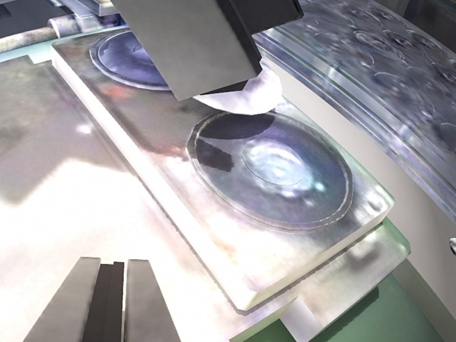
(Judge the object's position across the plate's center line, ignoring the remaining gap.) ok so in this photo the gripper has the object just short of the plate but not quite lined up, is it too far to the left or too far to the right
too far to the right
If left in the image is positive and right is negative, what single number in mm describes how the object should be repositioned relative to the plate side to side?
+2.1 mm
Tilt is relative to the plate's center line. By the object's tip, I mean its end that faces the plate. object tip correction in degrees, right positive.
13
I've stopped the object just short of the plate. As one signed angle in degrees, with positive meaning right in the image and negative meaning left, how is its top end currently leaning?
13°
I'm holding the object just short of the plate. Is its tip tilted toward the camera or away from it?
Away from the camera.
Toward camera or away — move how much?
3.1 mm toward the camera.
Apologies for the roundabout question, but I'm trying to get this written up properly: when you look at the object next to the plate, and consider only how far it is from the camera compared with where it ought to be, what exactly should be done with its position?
Move it closer to the camera
